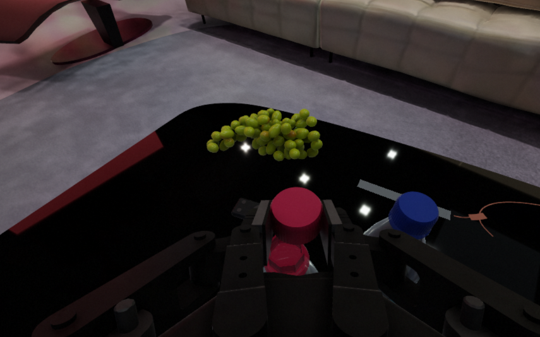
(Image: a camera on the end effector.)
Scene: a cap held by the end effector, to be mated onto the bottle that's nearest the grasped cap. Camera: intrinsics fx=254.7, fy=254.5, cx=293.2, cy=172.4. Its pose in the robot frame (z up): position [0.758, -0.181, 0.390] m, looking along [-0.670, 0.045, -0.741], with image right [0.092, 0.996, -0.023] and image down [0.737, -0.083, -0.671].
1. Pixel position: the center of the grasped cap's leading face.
(296, 221)

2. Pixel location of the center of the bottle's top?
(285, 248)

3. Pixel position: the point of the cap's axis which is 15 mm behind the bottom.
(296, 206)

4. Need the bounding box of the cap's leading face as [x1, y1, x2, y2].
[271, 201, 321, 245]

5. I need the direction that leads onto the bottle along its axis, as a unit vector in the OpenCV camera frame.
[0.02, 0.67, 0.74]

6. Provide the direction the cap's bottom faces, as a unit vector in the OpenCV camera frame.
[0.01, 0.69, 0.73]

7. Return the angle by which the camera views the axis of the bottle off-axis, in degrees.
26°

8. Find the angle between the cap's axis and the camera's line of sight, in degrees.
33°

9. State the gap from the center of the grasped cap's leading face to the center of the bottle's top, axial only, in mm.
22.7 mm

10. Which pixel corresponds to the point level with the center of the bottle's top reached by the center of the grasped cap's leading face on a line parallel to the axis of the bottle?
(297, 239)

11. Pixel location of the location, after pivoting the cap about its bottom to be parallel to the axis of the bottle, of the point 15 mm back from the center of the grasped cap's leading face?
(296, 207)

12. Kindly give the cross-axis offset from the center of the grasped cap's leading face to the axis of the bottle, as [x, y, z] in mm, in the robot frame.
[5.3, -8.0, 0.0]

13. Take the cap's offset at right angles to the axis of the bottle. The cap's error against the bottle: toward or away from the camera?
Away

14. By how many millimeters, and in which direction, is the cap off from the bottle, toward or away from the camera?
5.5 mm away from the camera

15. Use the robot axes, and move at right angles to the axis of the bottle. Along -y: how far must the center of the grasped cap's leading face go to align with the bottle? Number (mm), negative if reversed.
8.0

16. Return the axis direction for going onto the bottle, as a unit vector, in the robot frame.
[0.00, 0.00, -1.00]
